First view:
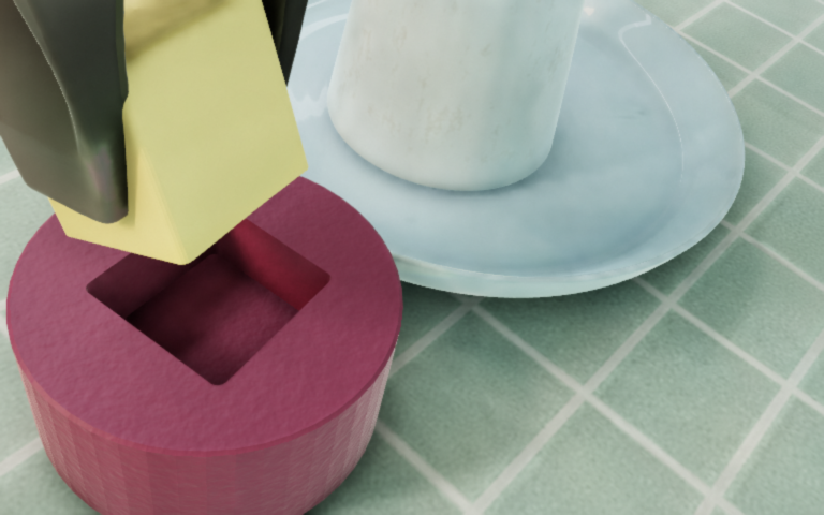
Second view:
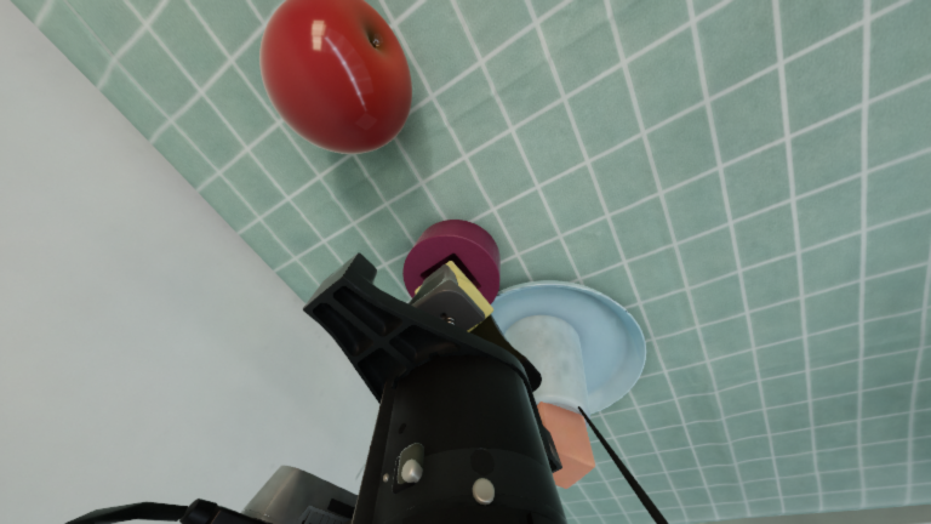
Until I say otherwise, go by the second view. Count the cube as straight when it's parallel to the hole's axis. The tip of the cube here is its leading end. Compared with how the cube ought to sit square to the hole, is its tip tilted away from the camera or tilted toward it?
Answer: Away from the camera
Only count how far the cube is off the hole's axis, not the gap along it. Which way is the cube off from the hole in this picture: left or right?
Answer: right
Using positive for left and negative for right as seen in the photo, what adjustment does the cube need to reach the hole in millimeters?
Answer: +0.7 mm
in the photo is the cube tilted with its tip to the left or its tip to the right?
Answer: left
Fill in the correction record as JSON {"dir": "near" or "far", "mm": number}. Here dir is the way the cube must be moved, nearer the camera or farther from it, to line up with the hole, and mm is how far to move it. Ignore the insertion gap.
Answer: {"dir": "far", "mm": 4.5}
